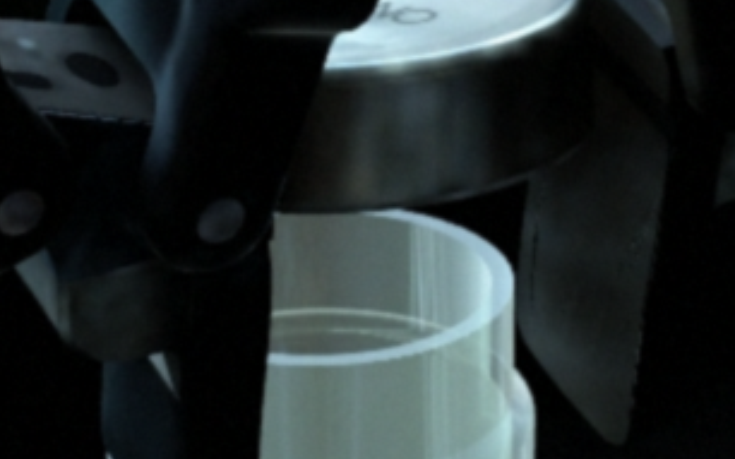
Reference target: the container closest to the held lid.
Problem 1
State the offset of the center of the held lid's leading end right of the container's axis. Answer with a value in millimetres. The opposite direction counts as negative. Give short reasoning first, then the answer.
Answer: Lower end at [363, 136], container at [318, 279]
Gap along the axis ≈ 16.9 mm
Pushed straight on, it lands at [363, 299]
Its miss has a component of 45.0 px right
Scale that way ≈ 10.28 px/mm
Offset = 45.0 / 10.28 = 4.4 mm
Answer: 4.4

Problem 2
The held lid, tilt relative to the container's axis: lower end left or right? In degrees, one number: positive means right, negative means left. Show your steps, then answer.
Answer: Lower end at [363, 136]
10 mm back along its center line: [355, 35]
If it were straight, that would be at [363, 37]
The difference has a component of 8.2 px left
At about 10.72 px/mm, that's 8.2 / 10.72 = 0.8 mm
Its top leans asin(0.8 / 10) = 5° that way, so its lower end points right
Answer: 5

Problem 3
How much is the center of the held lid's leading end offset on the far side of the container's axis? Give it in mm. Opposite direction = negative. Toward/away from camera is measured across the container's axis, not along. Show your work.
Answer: Lower end at [363, 136], container at [318, 279]
Gap along the axis ≈ 16.9 mm
Pushed straight on, it lands at [363, 299]
Its miss has a component of 20.5 px towards the camera
Scale that way ≈ 4.3 px/mm
Offset = 20.5 / 4.3 = 4.8 mm
Answer: -4.8

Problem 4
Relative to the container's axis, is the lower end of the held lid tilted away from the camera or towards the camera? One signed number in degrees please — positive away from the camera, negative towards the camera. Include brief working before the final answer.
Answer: If it were straight, the held lid would be seen about 68° from end-on
It's seen about 72° from end-on
Its top leans 72 - 68 = 4° away from the camera, so its lower end points towards the camera
Answer: -4
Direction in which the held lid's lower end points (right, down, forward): [0.06, 0.92, 0.40]
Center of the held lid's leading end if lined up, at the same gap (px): [317, 117]
